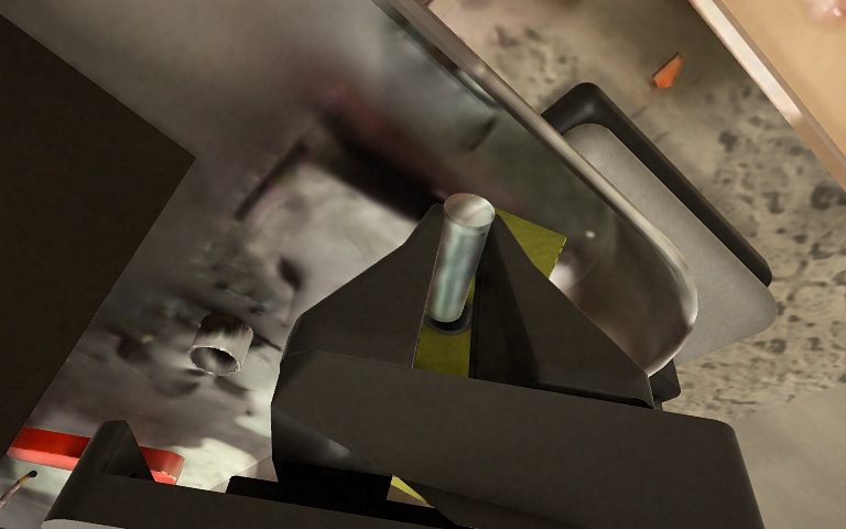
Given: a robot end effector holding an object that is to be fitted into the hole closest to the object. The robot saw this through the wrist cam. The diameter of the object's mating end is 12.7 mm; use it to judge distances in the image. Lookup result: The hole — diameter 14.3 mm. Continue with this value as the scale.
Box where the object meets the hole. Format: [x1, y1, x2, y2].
[360, 160, 550, 350]
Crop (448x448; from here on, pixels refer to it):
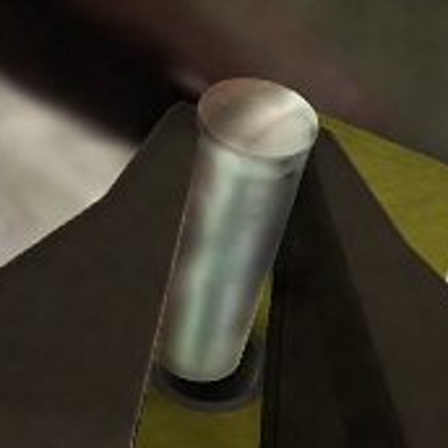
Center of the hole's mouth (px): (206, 359)
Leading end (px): (196, 349)
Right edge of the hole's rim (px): (259, 373)
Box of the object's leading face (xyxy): [151, 315, 240, 384]
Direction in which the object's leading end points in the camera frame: [-0.15, 0.70, 0.70]
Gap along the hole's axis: 2.0 mm
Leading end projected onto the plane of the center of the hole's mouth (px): (193, 358)
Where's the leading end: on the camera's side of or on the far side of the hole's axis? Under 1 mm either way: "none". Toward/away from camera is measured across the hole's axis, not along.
none
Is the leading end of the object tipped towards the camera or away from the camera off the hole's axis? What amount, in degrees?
1 degree towards
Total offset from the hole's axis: 1.8 mm
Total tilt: 1 degree
